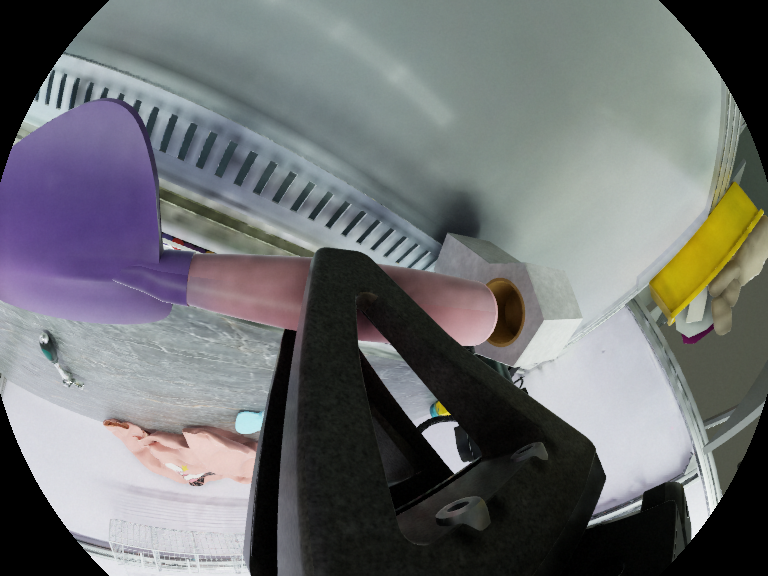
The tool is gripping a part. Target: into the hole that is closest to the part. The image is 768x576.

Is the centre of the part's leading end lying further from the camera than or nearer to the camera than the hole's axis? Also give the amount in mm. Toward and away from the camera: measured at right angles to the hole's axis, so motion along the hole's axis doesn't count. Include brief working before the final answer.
Leading end at (473, 312), hole at (499, 312)
Gap along the axis ≈ 16.1 mm
Pushed straight in, it lands at (498, 312)
Its miss has a component of 0.2 px further from the camera
Scale that way ≈ 1.53 px/mm
Offset = 0.2 / 1.53 = 0.1 mm
So: 0.1 mm further
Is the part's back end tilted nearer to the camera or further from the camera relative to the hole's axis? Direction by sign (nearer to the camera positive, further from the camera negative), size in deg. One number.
11
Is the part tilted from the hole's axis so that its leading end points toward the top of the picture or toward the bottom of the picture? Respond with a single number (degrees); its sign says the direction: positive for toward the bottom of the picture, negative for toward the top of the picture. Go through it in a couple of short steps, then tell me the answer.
Leading end at (473, 312)
50 mm back along its center line: (374, 308)
If it were straight, that would be at (361, 309)
The difference has a component of 0.9 px toward the top of the picture
At about 3.05 px/mm, that's 0.9 / 3.05 = 0.3 mm
Its back end leans asin(0.3 / 50) = 0° that way
So: 0
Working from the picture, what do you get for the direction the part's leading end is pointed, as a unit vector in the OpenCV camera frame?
[0.83, 0.08, 0.56]
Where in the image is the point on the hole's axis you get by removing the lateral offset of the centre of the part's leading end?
(473, 311)
